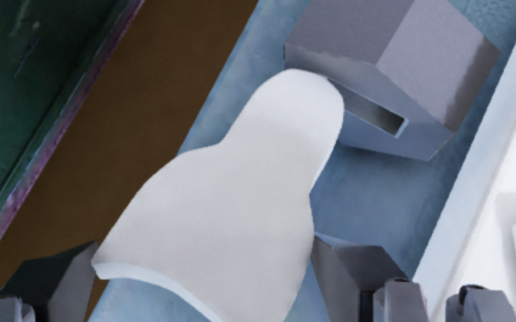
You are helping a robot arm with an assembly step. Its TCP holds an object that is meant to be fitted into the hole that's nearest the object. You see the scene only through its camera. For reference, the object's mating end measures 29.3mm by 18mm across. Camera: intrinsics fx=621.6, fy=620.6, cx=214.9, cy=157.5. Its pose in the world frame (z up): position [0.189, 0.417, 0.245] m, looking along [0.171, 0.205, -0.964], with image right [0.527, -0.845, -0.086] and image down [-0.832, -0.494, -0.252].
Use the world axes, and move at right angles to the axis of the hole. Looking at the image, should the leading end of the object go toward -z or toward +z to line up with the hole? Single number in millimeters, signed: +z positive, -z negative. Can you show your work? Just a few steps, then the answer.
Move to the right ≈ 15.0 mm, along [0.00, -1.00, -0.09]
Move away from the viewer ≈ 2.3 mm, along [0.00, 0.09, -1.00]
z: 15.0 × -0.09 + 2.3 × -1.0 = -3.6 mm
So: -3.6
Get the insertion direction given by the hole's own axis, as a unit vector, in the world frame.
[1.00, 0.00, 0.00]
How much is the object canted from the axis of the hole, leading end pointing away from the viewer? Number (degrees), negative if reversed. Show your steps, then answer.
If it were straight, the object would be seen about 70° from end-on
It's seen about 59° from end-on
Its tail end leans 70 - 59 = 11° toward the viewer, so its leading end points away from the viewer
So: +11
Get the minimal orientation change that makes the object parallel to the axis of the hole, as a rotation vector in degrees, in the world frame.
[0, -11, 0]
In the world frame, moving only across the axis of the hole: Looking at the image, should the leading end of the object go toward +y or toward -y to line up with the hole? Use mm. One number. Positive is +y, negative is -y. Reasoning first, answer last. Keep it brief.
Move to the right ≈ 15.0 mm, along [0.00, -1.00, -0.09]
Move away from the viewer ≈ 2.3 mm, along [0.00, 0.09, -1.00]
y: 15.0 × -1.0 + 2.3 × 0.09 = -14.8 mm
So: -14.8
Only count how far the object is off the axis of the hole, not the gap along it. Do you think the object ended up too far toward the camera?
Yes
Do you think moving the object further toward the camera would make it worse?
Yes
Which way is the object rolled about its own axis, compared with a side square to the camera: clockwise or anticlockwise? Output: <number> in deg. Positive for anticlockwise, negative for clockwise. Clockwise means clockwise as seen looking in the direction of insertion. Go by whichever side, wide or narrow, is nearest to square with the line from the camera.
+9
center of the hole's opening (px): [359, 106]
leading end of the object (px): [316, 88]
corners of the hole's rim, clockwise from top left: [321, 74], [406, 119], [394, 136], [317, 94]
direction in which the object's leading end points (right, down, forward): [0.53, -0.77, 0.35]
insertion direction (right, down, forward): [0.53, -0.83, 0.17]
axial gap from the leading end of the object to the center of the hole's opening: 2.8 mm
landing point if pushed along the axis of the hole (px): [320, 81]
